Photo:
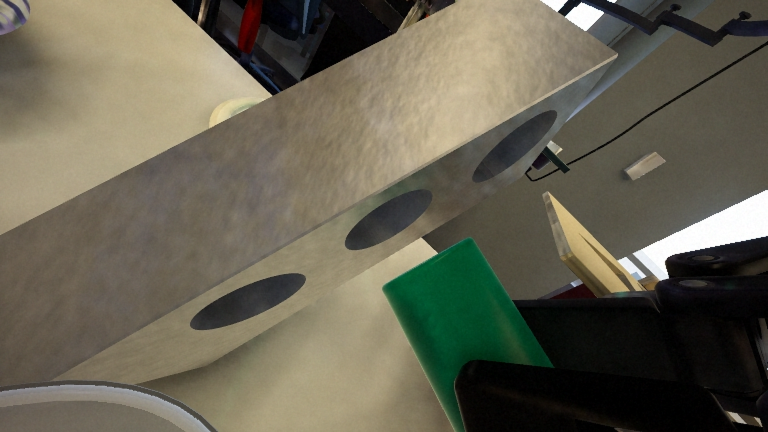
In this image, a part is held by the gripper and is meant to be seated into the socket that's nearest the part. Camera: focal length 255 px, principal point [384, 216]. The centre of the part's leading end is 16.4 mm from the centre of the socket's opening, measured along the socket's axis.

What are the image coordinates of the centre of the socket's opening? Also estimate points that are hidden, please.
[390, 222]

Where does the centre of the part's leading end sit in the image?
[425, 261]

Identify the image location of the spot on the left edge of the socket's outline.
[348, 249]

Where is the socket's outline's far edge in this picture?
[398, 233]

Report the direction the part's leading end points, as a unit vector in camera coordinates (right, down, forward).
[-0.48, -0.85, 0.22]

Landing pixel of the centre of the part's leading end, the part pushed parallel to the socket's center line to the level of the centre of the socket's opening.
[396, 216]

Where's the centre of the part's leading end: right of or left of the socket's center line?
Right

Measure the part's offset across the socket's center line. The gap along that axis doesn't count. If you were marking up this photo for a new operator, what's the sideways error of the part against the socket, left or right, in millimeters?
Right, 2.6 mm

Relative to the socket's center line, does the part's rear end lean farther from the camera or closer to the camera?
Farther

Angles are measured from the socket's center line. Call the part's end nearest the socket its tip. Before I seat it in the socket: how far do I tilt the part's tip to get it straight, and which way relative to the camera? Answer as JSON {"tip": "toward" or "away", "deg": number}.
{"tip": "away", "deg": 8.3}

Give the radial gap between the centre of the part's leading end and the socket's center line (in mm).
3.0 mm
